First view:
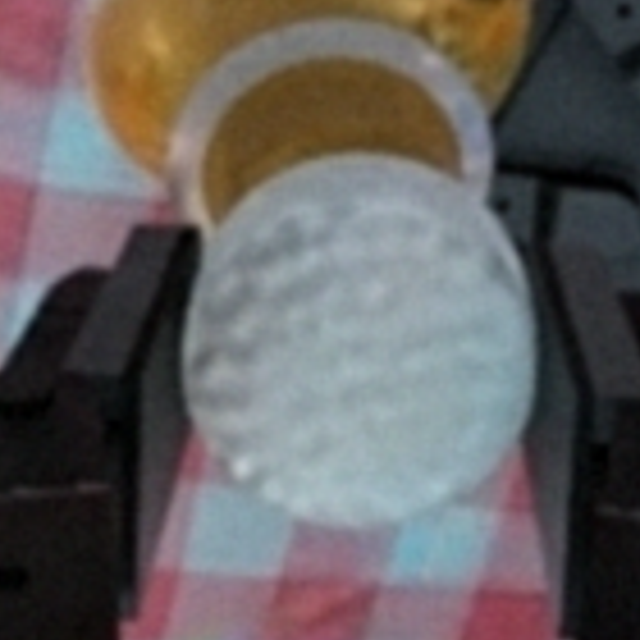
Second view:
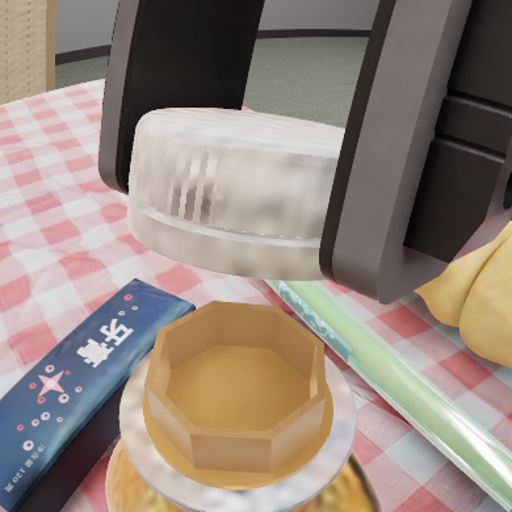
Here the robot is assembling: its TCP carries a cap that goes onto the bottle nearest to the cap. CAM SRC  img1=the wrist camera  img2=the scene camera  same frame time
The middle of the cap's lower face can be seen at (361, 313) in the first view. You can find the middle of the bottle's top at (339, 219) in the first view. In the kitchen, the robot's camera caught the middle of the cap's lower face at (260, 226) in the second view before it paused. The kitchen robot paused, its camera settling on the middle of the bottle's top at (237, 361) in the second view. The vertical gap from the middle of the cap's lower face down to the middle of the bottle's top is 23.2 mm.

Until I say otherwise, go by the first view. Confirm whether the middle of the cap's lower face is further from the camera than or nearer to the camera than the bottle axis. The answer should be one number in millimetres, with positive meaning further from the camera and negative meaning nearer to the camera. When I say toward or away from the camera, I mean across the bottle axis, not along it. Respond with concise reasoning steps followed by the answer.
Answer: The first view: leading end at (361, 313), bottle at (339, 219)
The second view: leading end at (260, 226), bottle at (237, 361)
Let g be the gap along the axis, d the offset away from the first view's camera, and s the offset to the right in the first view
s ≈ 0.7 mm
In the first view it looks 10.1 mm out along the axis: 0.56 g + 0.83 d = 10.1
In the second view it looks 17.6 mm out along the axis: 0.68 g - 0.62 d - 0.4 s = 17.6
Solving: g = 23.1 mm, d = -3.4 mm
Answer: -3.4
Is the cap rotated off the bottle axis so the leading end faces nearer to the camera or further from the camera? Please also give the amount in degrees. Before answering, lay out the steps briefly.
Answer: If it were straight, the cap would be seen about 38° from end-on
It's seen about 24° from end-on
Its back end leans 38 - 24 = 14° nearer to the camera, so its leading end points further from the camera
Answer: Further, 14°
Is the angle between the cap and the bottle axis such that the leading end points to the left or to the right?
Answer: Right
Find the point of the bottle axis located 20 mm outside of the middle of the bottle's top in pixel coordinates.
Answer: (356, 321)
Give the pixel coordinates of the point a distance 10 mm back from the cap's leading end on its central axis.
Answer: (359, 354)
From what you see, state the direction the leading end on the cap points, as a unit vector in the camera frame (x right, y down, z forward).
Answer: [0.00, -0.17, 0.99]
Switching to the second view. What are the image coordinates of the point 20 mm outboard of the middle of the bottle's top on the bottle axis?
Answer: (240, 256)
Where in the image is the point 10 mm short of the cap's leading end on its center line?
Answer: (273, 152)
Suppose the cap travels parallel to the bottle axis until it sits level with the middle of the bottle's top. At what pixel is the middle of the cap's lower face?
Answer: (252, 350)
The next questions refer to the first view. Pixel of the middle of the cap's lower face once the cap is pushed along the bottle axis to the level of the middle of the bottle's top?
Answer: (341, 194)
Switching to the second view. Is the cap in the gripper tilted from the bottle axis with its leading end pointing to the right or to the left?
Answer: Left
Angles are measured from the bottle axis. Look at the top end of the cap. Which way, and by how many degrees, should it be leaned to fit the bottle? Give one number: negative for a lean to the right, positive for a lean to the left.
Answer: +3°
